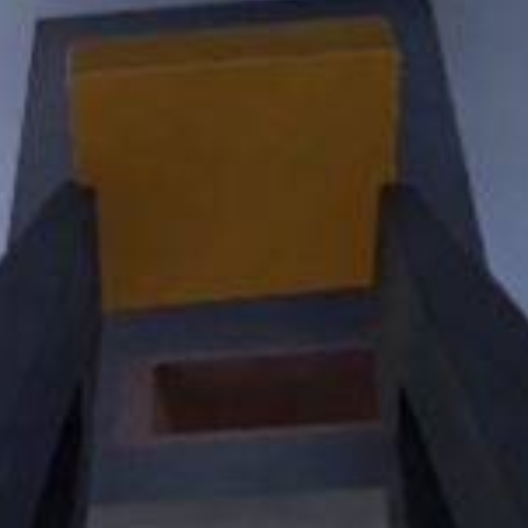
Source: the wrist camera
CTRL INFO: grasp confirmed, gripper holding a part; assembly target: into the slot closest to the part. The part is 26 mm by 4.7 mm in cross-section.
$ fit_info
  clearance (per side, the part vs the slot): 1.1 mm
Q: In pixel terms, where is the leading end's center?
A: (236,276)
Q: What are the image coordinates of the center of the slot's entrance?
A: (294,389)
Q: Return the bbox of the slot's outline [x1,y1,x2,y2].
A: [151, 343, 444, 436]
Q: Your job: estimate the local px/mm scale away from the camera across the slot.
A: 10.5
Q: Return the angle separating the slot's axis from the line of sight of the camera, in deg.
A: 26 degrees
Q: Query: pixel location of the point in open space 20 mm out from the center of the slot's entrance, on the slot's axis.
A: (279,277)
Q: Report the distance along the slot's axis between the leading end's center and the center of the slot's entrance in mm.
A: 21.3 mm
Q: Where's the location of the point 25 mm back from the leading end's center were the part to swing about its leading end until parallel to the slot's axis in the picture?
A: (206,96)
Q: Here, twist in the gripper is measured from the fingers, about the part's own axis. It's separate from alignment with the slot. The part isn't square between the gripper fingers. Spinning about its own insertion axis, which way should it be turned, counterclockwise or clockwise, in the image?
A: clockwise
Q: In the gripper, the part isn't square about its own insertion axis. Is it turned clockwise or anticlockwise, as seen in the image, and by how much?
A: anticlockwise, 6°
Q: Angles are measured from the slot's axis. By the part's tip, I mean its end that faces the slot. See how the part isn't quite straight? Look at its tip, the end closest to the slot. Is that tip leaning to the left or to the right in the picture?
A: Left
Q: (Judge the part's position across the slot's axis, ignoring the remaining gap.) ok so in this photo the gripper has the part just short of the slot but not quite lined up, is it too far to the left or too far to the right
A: too far to the left
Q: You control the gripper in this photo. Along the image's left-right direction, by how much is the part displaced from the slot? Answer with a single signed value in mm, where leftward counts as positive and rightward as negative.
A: +3.7 mm
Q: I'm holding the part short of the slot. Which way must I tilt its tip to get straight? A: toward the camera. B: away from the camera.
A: B
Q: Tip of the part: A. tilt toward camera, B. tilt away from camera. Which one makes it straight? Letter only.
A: B
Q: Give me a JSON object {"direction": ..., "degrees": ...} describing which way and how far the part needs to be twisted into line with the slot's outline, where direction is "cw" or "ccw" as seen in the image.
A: {"direction": "cw", "degrees": 5}
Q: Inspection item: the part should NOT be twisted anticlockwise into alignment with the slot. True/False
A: True
